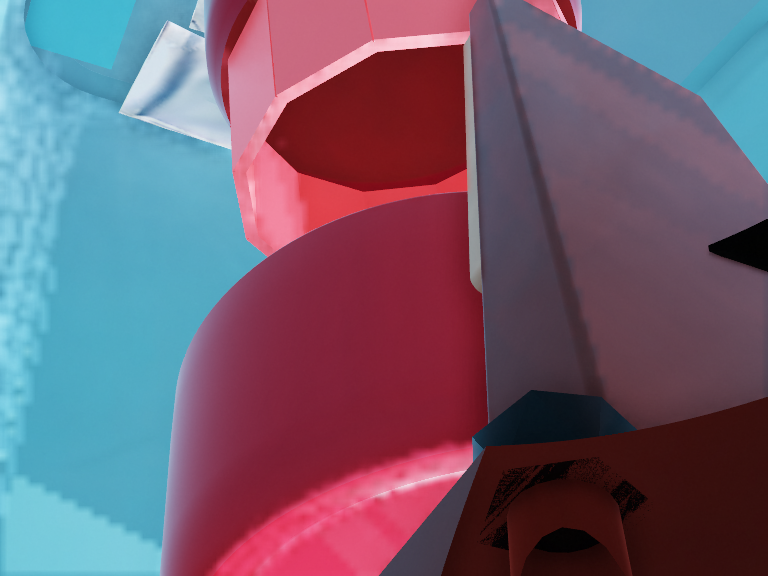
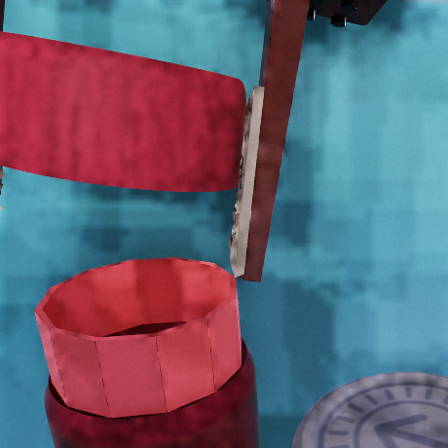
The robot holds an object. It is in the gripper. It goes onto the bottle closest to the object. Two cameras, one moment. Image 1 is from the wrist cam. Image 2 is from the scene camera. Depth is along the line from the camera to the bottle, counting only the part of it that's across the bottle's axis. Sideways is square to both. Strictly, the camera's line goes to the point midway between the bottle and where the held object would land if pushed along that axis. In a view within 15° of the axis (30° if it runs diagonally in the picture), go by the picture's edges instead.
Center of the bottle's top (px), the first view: [424, 187]
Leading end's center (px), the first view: [444, 407]
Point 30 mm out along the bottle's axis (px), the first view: [477, 425]
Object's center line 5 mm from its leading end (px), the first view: [453, 449]
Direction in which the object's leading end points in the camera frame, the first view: [-0.10, -0.65, 0.75]
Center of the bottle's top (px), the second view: [142, 292]
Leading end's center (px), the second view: [119, 168]
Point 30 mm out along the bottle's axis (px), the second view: [121, 161]
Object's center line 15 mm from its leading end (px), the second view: [124, 94]
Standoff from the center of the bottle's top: 28 mm
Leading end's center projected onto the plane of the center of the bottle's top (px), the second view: [138, 288]
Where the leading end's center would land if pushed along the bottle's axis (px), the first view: [401, 188]

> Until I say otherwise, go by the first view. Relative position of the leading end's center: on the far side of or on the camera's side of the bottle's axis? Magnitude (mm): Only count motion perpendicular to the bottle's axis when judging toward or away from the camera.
1 mm to the camera's side

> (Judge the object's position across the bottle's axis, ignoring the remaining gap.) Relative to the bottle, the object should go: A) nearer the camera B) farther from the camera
B

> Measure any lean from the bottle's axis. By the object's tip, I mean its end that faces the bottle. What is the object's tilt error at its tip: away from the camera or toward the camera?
The tip is off by 13° away from the camera.

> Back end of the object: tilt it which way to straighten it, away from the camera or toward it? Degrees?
Away from the camera, 13°

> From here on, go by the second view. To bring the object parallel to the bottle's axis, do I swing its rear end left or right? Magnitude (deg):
11° left

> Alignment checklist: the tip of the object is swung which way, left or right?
left
